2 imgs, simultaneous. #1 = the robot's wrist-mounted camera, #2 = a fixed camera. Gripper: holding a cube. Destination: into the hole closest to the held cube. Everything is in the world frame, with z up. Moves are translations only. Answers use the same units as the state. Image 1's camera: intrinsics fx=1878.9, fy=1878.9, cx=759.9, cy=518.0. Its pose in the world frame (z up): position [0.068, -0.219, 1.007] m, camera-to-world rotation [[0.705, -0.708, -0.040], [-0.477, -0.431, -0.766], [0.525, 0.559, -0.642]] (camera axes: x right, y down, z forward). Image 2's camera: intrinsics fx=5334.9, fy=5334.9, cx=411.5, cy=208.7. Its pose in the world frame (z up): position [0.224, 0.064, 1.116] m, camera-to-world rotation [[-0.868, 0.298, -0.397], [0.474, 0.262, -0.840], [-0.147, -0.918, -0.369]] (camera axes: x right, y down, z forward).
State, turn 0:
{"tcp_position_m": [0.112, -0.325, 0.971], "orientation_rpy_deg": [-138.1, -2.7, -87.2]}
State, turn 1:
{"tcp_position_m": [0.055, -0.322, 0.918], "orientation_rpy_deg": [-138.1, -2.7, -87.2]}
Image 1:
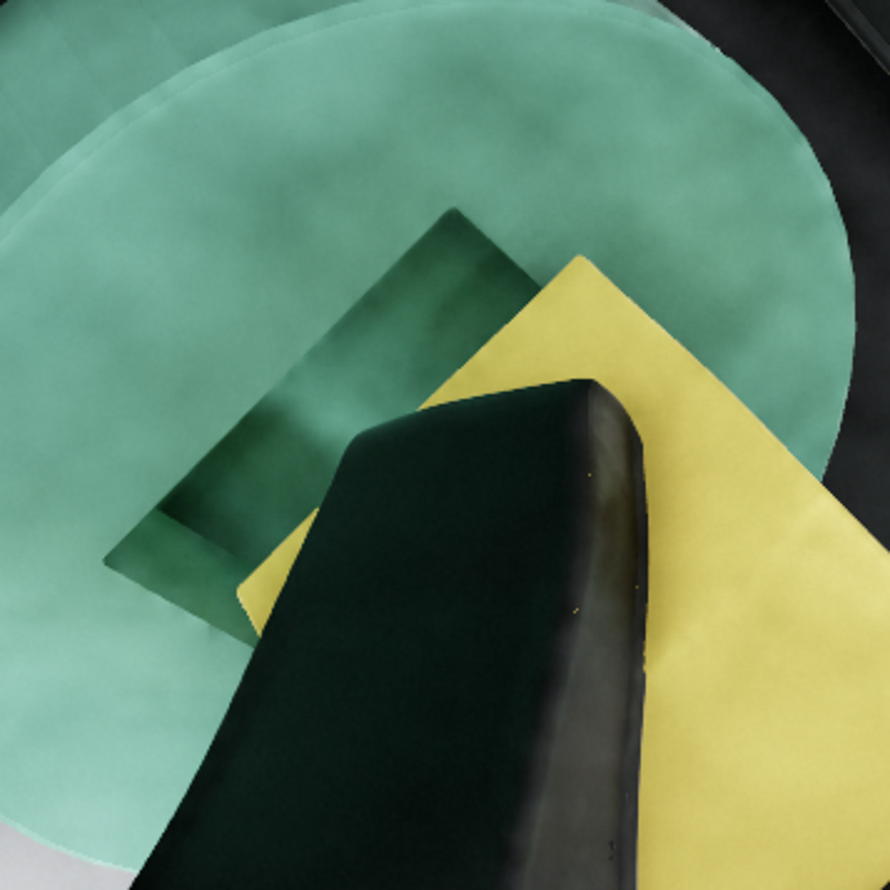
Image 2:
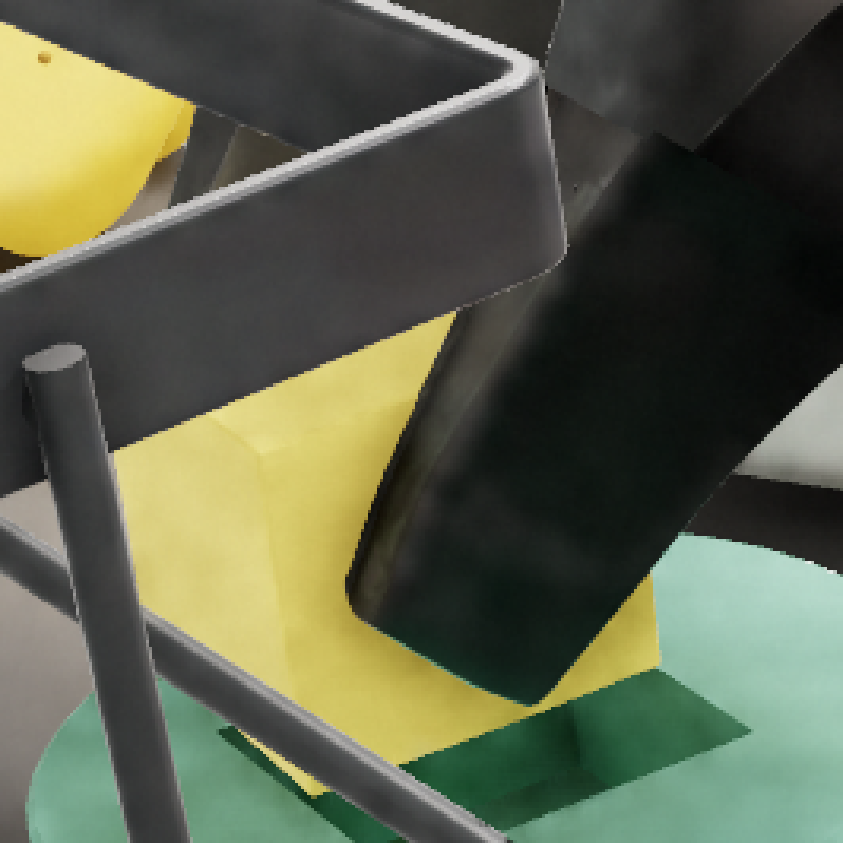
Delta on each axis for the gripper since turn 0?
[-0.057, 0.003, -0.053]

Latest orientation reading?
[-138.1, -2.7, -87.2]

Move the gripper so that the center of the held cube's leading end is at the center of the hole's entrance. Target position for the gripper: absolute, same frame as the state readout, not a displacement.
[0.051, -0.318, 0.910]
